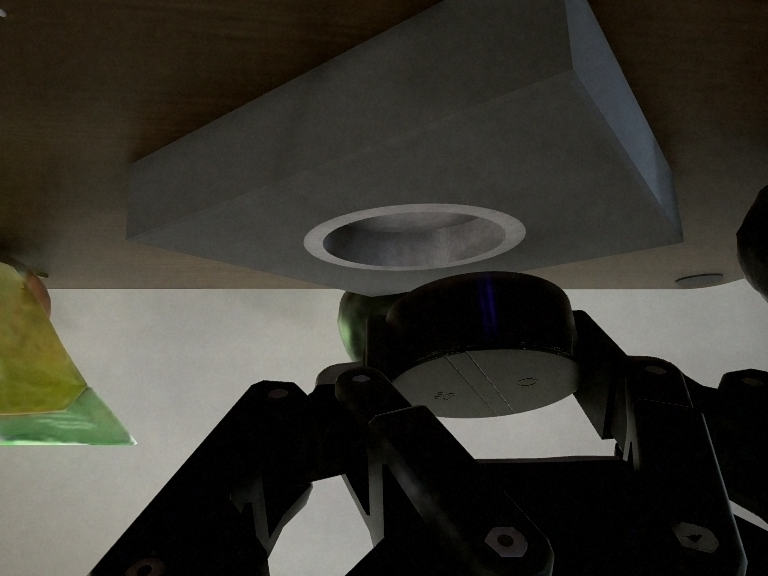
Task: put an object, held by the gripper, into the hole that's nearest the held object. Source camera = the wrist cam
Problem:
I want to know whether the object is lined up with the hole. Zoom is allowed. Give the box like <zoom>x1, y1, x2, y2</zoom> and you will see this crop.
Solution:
<zoom>220, 110, 680, 570</zoom>
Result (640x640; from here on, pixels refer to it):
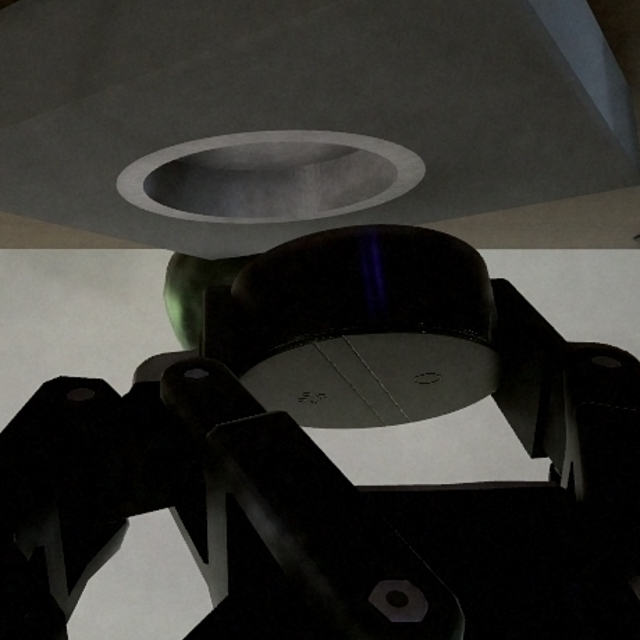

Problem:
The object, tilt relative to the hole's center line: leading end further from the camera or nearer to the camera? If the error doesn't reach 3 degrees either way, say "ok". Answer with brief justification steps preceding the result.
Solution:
If it were straight, the object would be seen about 82° from end-on
It's seen about 63° from end-on
Its rear end leans 82 - 63 = 19° nearer to the camera, so its leading end points further from the camera
Final answer: Further

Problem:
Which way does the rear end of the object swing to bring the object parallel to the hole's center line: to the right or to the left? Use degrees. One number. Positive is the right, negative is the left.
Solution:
-2

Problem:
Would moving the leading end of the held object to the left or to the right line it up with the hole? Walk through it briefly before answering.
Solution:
Leading end at (356, 292), hole at (269, 185)
Gap along the axis ≈ 25.8 mm
Pushed straight in, it lands at (348, 179)
Its miss has a component of 79.2 px to the right
Scale that way ≈ 4.39 px/mm
Offset = 79.2 / 4.39 = 18.0 mm
Final answer: Left

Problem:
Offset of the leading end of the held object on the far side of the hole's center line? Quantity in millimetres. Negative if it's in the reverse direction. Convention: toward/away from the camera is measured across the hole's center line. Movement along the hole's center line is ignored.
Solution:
-0.6

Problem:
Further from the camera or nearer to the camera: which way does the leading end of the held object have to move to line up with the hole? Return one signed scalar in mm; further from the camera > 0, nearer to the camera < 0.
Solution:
0.6

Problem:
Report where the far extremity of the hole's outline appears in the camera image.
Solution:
(276, 217)

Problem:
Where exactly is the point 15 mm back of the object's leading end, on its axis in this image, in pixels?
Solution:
(364, 355)

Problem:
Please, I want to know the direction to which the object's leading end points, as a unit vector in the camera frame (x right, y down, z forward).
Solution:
[-0.02, -0.86, 0.52]

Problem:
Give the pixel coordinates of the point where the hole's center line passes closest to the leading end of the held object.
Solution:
(274, 296)
